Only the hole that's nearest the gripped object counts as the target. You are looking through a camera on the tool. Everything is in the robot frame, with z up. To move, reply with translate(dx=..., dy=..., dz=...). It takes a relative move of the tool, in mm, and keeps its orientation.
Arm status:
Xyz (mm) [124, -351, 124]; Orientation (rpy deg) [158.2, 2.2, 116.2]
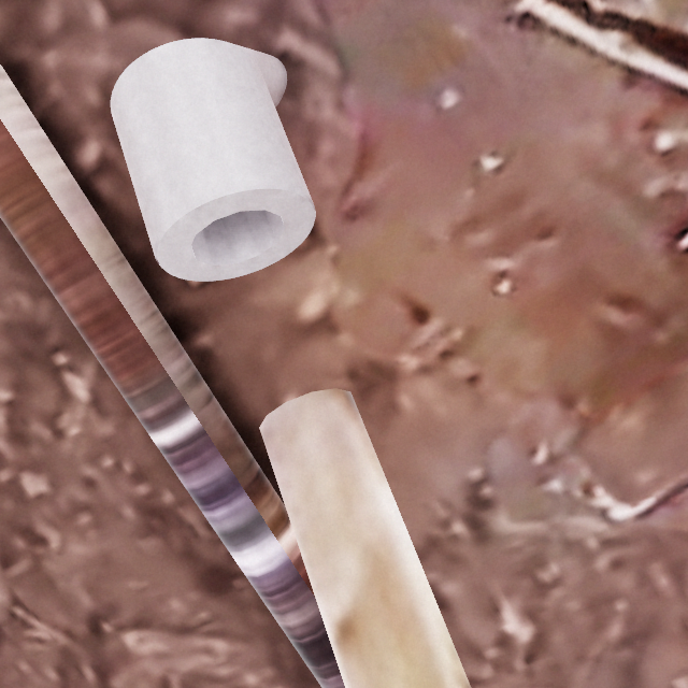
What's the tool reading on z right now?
124
